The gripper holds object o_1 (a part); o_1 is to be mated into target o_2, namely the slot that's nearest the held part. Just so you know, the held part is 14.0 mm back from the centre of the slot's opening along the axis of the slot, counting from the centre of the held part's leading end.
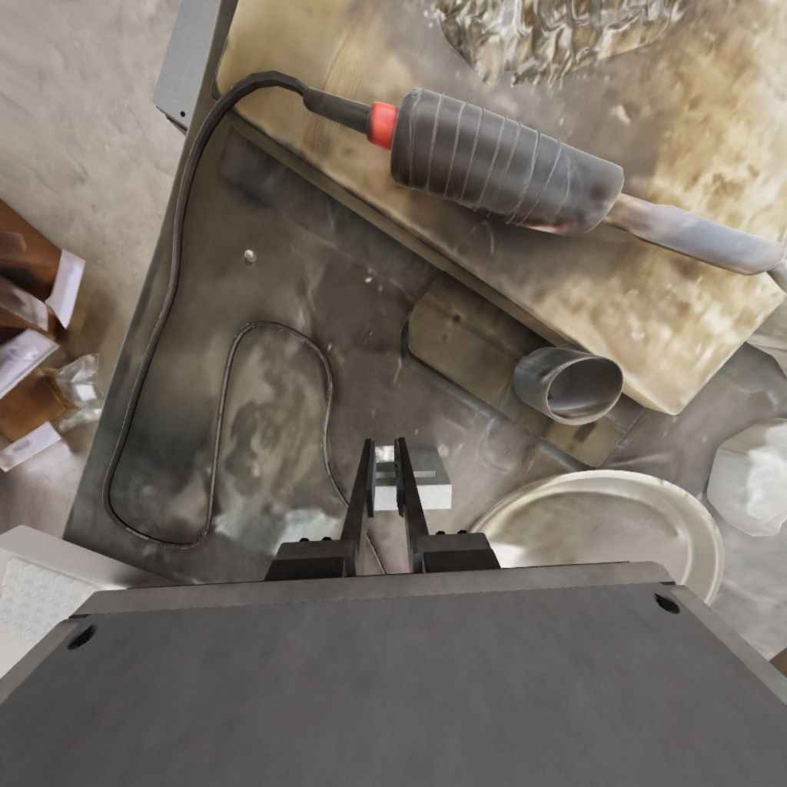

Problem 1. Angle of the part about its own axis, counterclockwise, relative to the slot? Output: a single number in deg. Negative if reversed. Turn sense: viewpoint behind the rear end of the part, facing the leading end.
2
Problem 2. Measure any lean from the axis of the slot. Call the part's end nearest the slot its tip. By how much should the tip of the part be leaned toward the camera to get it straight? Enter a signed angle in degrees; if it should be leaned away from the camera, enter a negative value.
22°
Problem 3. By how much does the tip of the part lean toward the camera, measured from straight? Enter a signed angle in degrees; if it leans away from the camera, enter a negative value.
-22°
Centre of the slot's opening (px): [383, 475]
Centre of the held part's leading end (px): [385, 460]
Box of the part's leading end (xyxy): [374, 457, 397, 463]
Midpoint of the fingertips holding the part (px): [385, 451]
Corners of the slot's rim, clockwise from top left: [371, 472], [396, 471], [396, 477], [370, 478]
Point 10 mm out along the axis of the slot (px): [383, 462]
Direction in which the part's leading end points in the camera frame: [0.02, 0.81, 0.59]
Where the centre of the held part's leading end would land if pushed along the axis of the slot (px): [386, 477]
